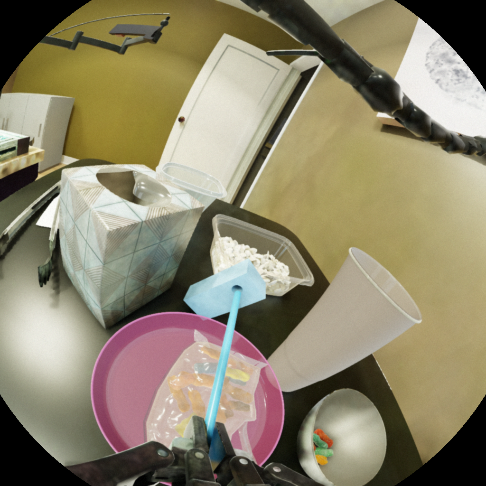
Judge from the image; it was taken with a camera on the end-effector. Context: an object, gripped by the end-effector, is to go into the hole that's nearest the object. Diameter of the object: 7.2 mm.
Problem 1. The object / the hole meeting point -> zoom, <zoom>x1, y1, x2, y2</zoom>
<zoom>190, 240, 290, 340</zoom>
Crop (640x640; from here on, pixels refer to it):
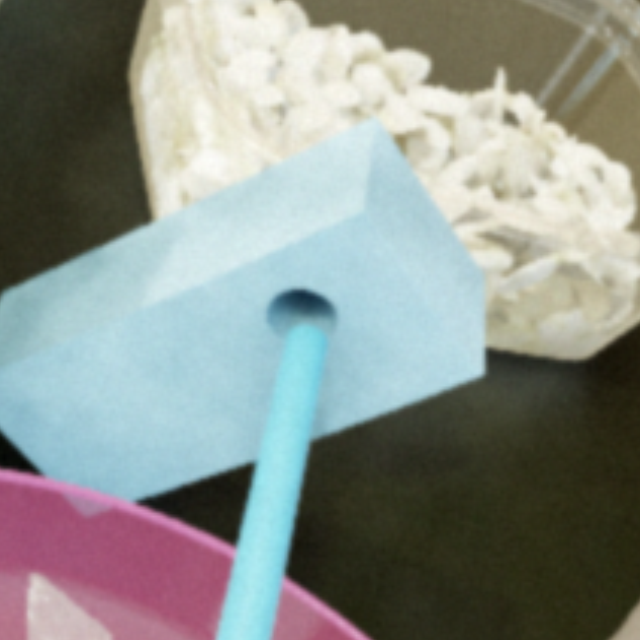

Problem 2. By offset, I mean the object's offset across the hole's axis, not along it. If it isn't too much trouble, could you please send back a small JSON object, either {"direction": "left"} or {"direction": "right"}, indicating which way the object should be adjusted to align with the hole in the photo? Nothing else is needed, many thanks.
{"direction": "left"}

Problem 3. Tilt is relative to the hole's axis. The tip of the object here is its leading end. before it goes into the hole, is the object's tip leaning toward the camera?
yes

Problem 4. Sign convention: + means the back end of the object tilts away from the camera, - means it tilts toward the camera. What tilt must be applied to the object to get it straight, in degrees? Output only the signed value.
-3

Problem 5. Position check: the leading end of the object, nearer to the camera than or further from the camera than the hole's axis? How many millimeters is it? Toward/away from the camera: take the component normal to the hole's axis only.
Further, 2.7 mm

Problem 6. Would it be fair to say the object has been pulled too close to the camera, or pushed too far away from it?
pushed

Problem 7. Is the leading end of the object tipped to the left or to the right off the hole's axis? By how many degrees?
Right, 1°

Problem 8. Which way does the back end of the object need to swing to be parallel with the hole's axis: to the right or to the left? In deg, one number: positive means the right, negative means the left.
+1
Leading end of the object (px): (307, 337)
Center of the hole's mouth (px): (302, 317)
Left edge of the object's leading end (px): (286, 333)
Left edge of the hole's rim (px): (266, 310)
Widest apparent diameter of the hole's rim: 73 px
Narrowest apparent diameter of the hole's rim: 55 px
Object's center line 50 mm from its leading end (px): (257, 575)
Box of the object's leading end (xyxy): [286, 321, 328, 352]
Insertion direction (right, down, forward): [0.10, -0.44, 0.89]
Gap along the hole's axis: 1.7 mm
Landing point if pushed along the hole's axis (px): (308, 330)
